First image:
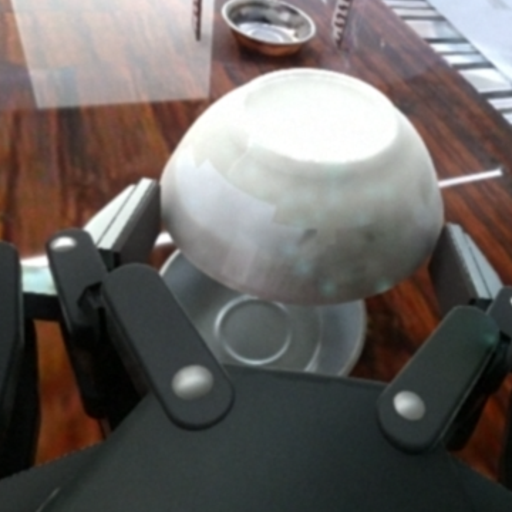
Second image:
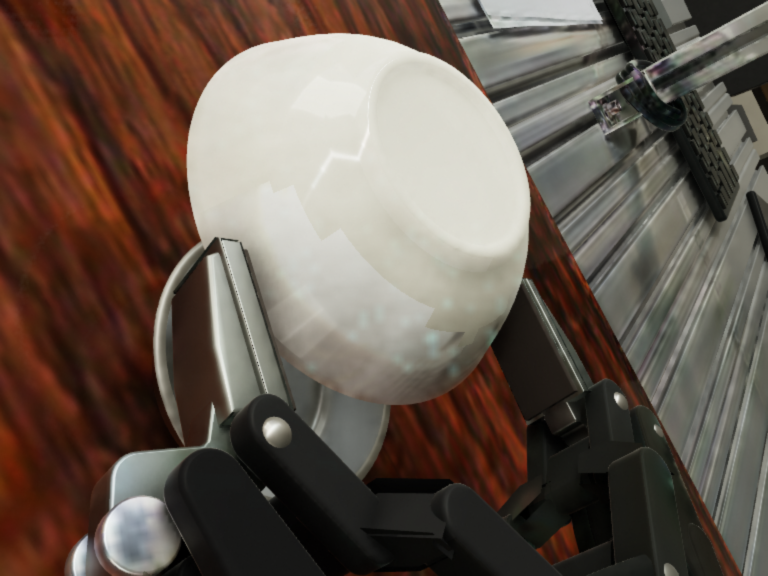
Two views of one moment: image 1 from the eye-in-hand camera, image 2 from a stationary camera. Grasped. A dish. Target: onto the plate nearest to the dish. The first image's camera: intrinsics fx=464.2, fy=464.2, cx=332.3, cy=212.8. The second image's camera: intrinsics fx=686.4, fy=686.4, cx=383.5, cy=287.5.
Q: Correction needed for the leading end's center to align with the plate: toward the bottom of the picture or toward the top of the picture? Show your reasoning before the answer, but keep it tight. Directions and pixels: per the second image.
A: Leading end at (367, 212), plate at (290, 360)
Gap along the axis ≈ 28.9 mm
Pushed straight on, it lands at (296, 252)
Its miss has a component of 93.6 px toward the top of the picture
Scale that way ≈ 3.67 px/mm
Offset = 93.6 / 3.67 = 25.5 mm
Answer: down
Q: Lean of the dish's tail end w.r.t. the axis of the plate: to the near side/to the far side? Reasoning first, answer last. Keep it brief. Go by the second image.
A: If it were straight, the dish would be seen about 53° from end-on
It's seen about 49° from end-on
Its tail end leans 53 - 49 = 4° to the near side, so its leading end points to the far side
Answer: near side
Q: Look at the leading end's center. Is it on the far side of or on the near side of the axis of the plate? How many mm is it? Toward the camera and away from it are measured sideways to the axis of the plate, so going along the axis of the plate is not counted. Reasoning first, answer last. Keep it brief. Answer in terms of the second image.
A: The second image: leading end at (367, 212), plate at (290, 360)
The first image: leading end at (307, 187), plate at (264, 301)
Let g be the gap along the axis, d the offset away from the second image's camera, and s the offset downward in the second image
s ≈ -25.5 mm
In the second image it looks 31.9 mm out along the axis: 0.66 g + 0.74 d + 0.08 s = 31.9
In the first image it looks 4.8 mm across the axis (right is positive): 0.87 d + 0.49 s = 4.8
Solving: g = 29.1 mm, d = 19.9 mm
Answer: far side, 19.9 mm
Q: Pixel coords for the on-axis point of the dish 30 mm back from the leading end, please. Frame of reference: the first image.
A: (318, 117)
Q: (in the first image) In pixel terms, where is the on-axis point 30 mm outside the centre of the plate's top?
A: (277, 250)
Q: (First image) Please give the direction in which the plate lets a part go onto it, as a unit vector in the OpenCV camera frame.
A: [-0.24, 0.66, 0.71]
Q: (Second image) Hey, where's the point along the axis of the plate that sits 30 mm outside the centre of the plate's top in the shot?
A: (370, 327)
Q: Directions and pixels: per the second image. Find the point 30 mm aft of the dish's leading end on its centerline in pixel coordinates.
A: (448, 156)
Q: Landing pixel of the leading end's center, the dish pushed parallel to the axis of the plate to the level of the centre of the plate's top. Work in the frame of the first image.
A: (293, 237)
